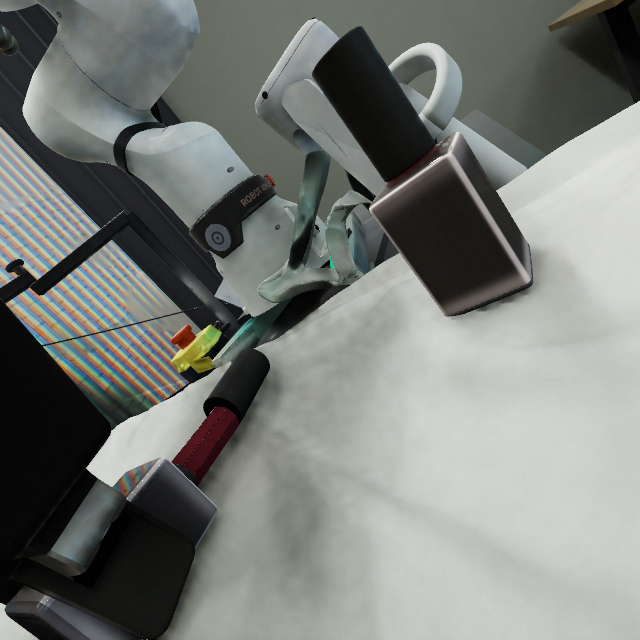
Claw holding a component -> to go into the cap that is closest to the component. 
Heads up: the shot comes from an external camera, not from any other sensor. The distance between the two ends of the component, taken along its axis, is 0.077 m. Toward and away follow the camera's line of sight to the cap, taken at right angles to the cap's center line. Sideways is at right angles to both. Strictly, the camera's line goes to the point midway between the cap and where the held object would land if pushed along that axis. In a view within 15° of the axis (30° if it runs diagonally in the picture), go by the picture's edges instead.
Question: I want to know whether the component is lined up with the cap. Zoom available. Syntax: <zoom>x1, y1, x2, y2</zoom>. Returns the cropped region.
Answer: <zoom>140, 370, 290, 520</zoom>
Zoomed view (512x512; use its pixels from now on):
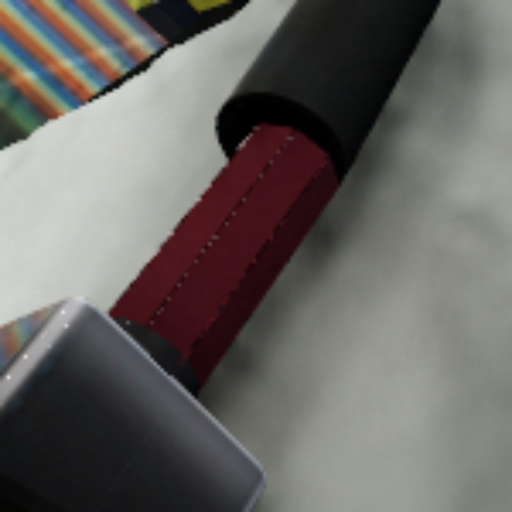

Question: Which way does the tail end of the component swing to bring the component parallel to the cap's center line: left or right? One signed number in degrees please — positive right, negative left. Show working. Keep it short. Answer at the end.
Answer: Leading end at [291, 164]
30 mm back along its center line: [132, 377]
If it were straight, that would be at [160, 381]
The difference has a component of 25.5 px left
At about 10.16 px/mm, that's 25.5 / 10.16 = 2.5 mm
Its tail end leans asin(2.5 / 30) = 5° that way, so its leading end points right
So: 5

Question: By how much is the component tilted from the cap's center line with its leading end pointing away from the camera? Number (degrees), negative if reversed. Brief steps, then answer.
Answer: If it were straight, the component would be seen about 52° from end-on
It's seen about 56° from end-on
Its tail end leans 56 - 52 = 4° away from the camera, so its leading end points towards the camera
So: -4

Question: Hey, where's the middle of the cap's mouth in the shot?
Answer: [280, 147]

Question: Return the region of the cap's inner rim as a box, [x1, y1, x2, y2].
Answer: [224, 101, 336, 191]

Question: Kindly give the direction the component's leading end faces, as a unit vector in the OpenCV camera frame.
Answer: [0.33, -0.50, 0.80]

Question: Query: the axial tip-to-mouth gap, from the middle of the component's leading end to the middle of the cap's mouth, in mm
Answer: 1.5 mm

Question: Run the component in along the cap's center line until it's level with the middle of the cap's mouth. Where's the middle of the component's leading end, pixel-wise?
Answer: [296, 155]

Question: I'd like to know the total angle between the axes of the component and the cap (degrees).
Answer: 6 degrees
